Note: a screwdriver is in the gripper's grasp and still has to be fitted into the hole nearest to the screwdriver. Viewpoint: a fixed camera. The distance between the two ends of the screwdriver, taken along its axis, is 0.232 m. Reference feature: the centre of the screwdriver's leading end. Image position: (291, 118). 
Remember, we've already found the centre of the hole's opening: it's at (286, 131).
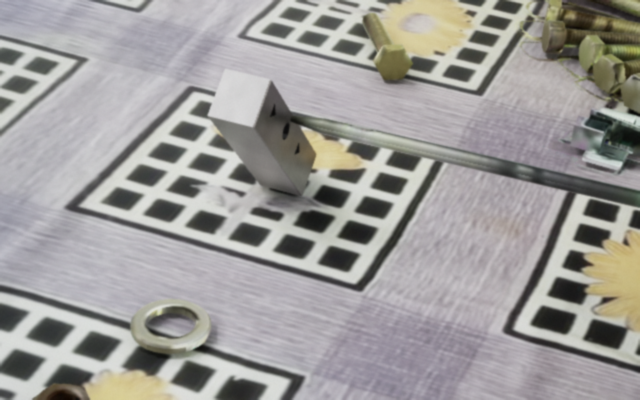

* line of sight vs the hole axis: 71 degrees
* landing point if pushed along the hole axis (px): (290, 118)
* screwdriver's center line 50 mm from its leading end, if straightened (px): (408, 147)
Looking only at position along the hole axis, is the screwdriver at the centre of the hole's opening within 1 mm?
yes
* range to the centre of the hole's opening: 57.2 cm
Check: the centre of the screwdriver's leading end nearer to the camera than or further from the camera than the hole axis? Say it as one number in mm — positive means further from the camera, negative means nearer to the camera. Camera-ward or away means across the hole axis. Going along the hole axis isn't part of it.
+1.2
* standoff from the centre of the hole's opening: 0.7 mm
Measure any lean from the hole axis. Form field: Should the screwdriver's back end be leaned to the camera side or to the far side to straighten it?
The back end should be leaned 7° to the far side.
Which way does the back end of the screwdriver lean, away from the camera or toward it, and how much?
Toward the camera, 7 degrees.
